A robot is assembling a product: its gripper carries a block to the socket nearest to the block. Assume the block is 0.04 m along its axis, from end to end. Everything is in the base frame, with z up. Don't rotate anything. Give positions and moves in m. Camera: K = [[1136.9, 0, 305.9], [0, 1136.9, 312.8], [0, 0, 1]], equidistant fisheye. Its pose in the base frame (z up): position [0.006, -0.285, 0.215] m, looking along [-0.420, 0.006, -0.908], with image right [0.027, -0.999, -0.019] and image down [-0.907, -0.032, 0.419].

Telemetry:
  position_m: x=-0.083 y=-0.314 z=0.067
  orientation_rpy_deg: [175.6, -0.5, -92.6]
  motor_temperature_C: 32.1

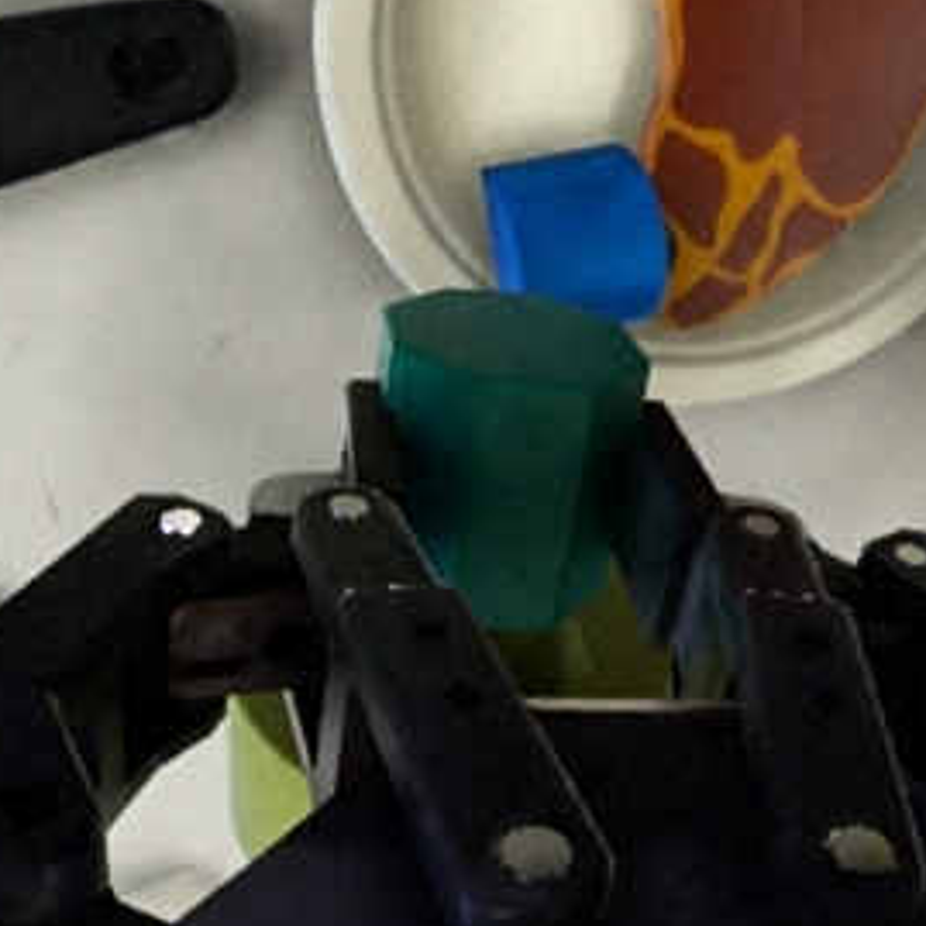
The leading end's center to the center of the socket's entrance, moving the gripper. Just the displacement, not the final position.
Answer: x=-0.018 y=0.000 z=-0.002
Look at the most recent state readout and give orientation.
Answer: [175.6, -0.5, -92.6]
